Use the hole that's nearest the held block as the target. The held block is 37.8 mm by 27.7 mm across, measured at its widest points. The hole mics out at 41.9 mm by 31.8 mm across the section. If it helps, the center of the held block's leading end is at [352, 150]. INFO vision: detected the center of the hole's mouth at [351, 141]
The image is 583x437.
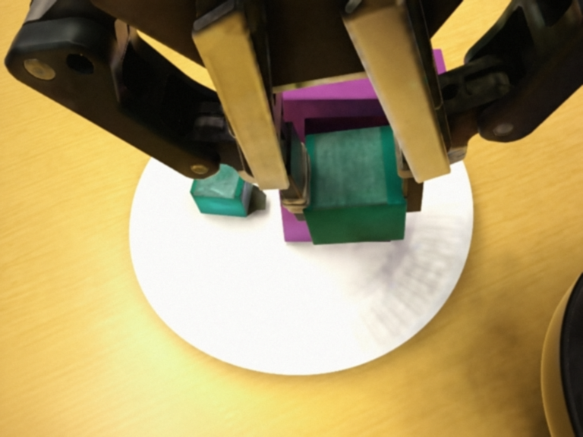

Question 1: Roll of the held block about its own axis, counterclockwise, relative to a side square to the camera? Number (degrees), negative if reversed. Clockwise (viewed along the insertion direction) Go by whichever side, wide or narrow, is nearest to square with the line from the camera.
+3

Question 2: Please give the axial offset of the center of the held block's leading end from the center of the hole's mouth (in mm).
3.4

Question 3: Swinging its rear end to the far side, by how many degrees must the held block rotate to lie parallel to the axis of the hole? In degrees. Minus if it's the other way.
+4

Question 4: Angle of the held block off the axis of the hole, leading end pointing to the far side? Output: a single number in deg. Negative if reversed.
+4

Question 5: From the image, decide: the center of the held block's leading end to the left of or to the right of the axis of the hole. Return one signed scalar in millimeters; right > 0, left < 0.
0.0

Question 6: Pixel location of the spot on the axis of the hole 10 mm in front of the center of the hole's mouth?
[353, 160]

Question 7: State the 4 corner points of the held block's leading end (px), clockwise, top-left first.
[304, 132], [397, 121], [396, 166], [314, 174]

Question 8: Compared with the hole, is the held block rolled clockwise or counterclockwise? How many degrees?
10° counterclockwise

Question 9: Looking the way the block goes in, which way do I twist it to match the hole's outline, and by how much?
Clockwise, 10°

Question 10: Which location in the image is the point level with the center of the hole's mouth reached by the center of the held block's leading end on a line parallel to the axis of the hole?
[352, 144]

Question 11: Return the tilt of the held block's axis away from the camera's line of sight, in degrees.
48

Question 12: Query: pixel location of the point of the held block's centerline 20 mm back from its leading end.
[354, 186]

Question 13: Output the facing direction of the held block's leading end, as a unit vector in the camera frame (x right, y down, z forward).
[0.05, -0.84, 0.54]
